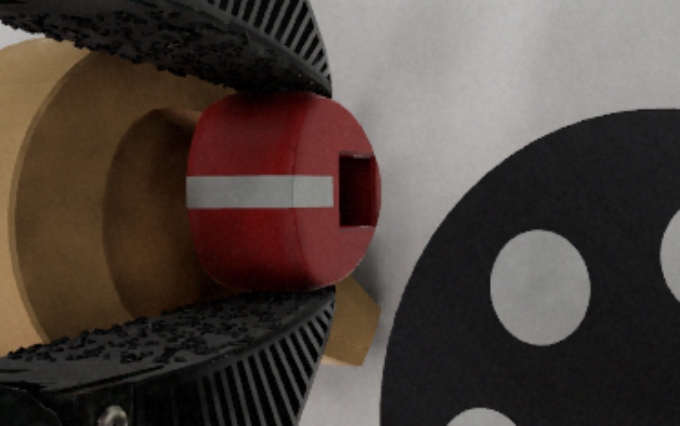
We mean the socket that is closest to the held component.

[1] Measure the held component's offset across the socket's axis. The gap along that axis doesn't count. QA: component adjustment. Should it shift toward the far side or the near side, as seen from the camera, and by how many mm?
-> Near side, 2.9 mm

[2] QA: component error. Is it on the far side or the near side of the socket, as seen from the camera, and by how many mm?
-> Far side, 2.9 mm

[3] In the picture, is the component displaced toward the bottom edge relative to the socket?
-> No

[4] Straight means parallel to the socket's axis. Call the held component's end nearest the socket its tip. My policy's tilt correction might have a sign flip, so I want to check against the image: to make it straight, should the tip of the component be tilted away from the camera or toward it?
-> The tip should be tilted away from the camera.

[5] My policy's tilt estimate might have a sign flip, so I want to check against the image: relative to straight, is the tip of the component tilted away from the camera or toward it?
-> The tip is tilted toward the camera.

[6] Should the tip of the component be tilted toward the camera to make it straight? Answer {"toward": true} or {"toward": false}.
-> {"toward": false}
